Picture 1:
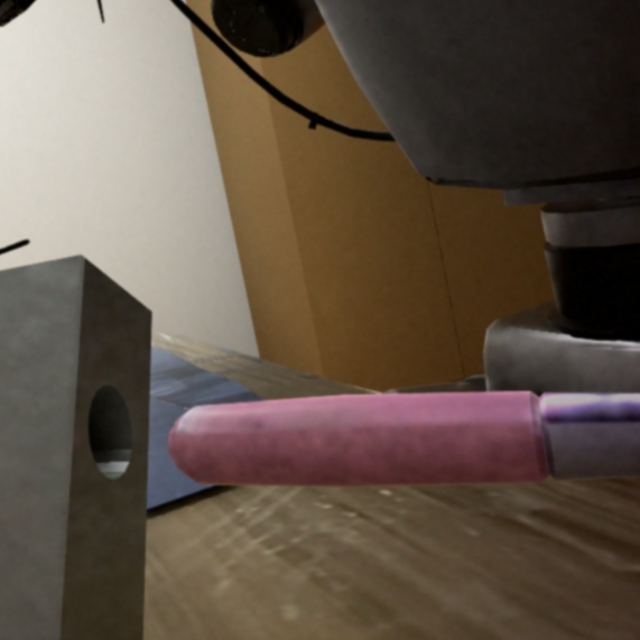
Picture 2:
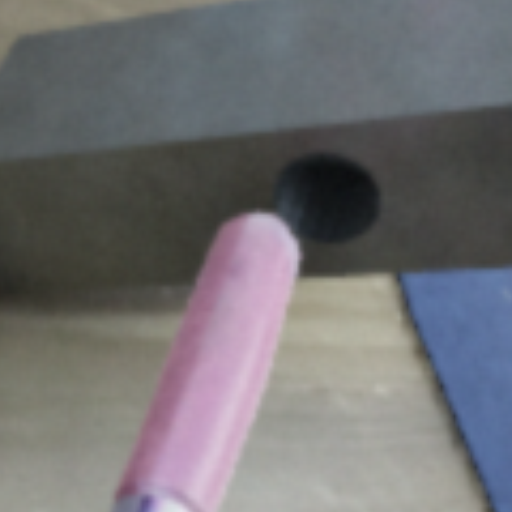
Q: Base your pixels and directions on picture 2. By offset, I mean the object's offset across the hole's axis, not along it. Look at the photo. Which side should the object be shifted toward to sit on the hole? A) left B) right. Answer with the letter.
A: B

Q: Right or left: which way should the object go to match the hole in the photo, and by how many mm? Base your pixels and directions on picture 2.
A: Right, 6.2 mm

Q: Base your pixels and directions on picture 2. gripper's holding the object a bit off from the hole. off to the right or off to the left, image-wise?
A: to the left

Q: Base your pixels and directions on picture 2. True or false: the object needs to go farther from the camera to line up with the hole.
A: True
